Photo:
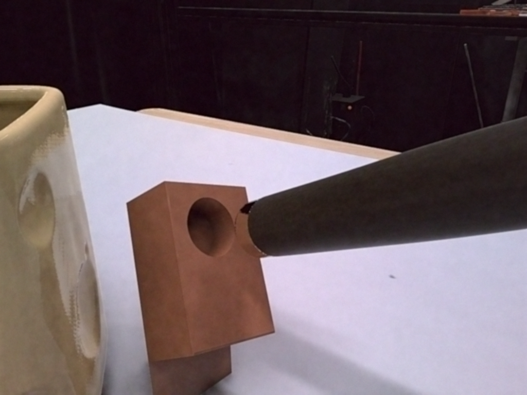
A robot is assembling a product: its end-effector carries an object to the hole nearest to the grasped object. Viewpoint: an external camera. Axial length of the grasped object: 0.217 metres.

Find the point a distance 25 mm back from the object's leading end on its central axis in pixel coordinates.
[306, 216]
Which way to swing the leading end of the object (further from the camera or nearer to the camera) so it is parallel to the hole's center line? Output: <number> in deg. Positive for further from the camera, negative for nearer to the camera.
-14
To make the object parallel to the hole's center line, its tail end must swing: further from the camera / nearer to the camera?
Further
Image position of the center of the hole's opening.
[212, 226]
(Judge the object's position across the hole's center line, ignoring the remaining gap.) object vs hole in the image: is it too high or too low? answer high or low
low
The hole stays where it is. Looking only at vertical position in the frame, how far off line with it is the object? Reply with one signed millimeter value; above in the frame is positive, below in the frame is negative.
-6.2 mm
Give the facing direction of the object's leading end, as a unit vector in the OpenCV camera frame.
[-0.56, 0.20, 0.81]
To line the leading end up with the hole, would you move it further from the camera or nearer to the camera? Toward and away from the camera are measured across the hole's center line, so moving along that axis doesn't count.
Nearer
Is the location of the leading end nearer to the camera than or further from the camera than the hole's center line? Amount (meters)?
0.0022 m further
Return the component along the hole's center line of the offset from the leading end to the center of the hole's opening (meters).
0.0168
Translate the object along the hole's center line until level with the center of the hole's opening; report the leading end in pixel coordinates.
[222, 241]
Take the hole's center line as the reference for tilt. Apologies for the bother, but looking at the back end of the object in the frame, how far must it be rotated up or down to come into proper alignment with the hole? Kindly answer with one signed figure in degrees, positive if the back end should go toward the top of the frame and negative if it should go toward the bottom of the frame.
+3°
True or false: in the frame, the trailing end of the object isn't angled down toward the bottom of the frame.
False
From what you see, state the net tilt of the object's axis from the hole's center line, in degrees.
15
